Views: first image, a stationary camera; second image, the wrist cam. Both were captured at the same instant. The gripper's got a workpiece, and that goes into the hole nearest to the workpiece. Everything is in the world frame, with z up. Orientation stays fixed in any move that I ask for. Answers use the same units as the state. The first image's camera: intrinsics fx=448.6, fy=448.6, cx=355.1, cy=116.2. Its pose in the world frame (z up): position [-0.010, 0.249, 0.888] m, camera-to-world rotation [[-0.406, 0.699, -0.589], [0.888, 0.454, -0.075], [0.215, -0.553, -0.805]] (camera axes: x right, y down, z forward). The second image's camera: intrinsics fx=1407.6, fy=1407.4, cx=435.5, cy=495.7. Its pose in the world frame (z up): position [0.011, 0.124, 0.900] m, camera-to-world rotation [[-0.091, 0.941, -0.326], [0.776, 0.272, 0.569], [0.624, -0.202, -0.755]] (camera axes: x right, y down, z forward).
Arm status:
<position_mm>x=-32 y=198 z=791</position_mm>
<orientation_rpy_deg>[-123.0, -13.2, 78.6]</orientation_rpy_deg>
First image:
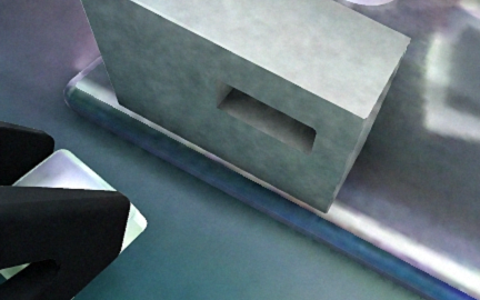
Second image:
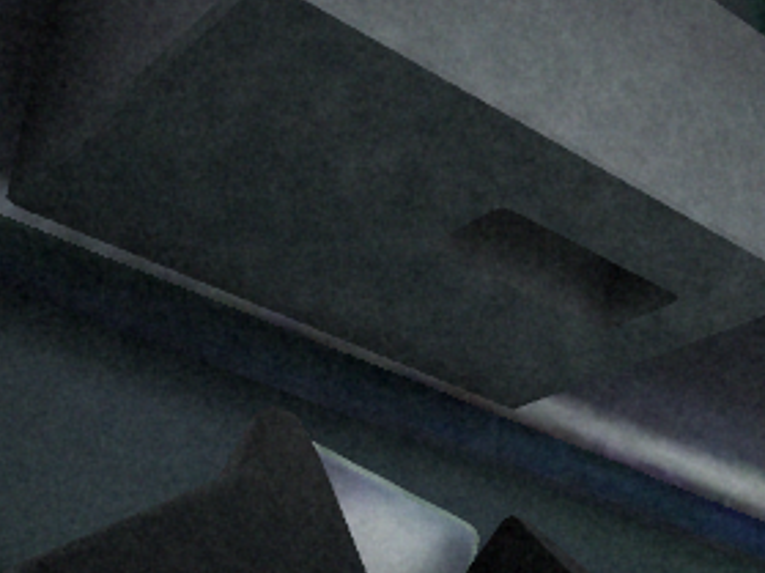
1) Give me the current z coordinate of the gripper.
791
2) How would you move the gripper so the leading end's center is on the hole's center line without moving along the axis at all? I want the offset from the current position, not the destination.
x=0 y=21 z=3
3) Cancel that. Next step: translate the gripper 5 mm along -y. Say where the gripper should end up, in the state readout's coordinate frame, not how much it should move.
x=-32 y=193 z=791
